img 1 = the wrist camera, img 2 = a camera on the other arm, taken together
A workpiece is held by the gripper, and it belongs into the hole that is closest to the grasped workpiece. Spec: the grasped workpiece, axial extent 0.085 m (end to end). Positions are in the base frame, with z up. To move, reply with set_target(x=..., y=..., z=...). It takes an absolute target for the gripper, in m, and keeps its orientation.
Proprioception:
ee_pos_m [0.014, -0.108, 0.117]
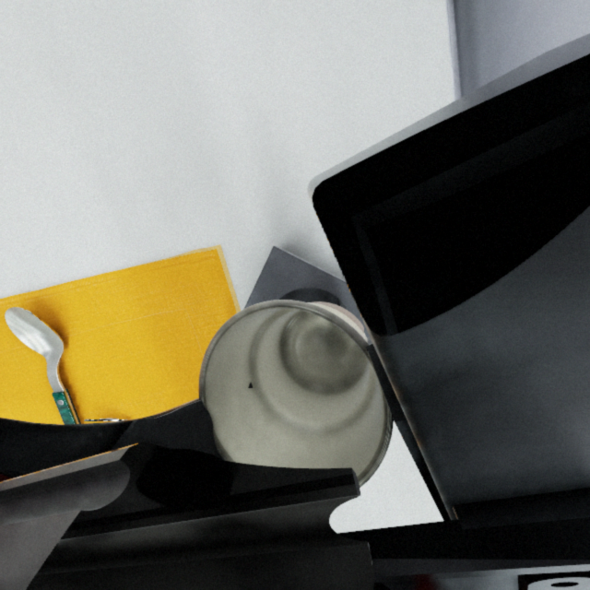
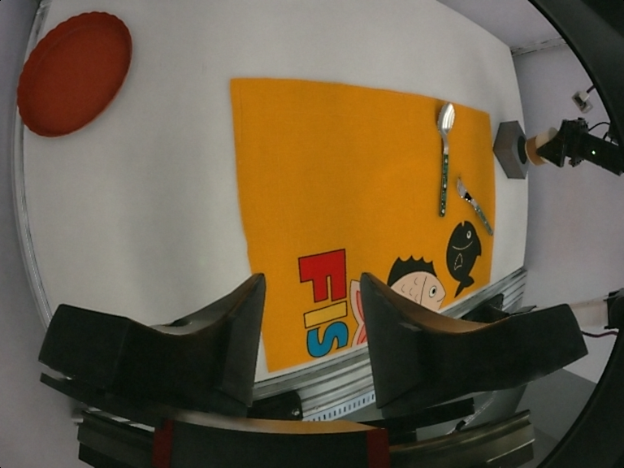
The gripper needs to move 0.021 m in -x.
set_target(x=-0.007, y=-0.108, z=0.117)
